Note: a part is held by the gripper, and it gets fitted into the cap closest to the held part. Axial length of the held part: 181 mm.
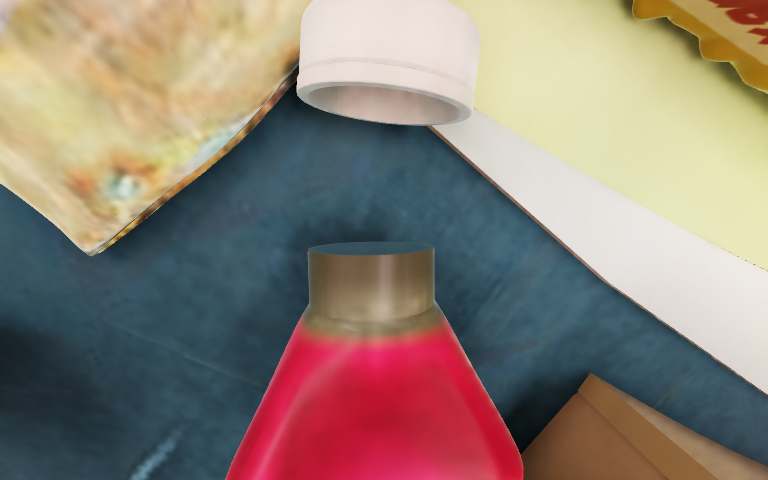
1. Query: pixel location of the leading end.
(371, 246)
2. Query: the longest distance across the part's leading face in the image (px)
127
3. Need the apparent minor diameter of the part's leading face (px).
14
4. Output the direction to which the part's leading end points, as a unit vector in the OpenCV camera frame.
[-0.01, -1.00, -0.08]
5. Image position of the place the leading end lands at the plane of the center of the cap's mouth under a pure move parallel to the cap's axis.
(384, 109)
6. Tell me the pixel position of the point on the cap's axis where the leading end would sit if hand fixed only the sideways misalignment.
(371, 247)
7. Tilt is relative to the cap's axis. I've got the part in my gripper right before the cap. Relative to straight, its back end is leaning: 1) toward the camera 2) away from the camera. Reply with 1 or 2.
1
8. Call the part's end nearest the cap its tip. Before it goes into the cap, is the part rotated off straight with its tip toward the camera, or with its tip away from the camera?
It's rotated with its tip away from the camera.
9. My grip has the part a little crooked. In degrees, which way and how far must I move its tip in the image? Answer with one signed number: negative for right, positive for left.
-7°
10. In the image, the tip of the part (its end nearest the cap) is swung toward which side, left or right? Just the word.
left
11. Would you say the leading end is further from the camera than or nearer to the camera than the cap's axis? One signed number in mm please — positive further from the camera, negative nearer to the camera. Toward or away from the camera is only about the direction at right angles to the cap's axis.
0.3
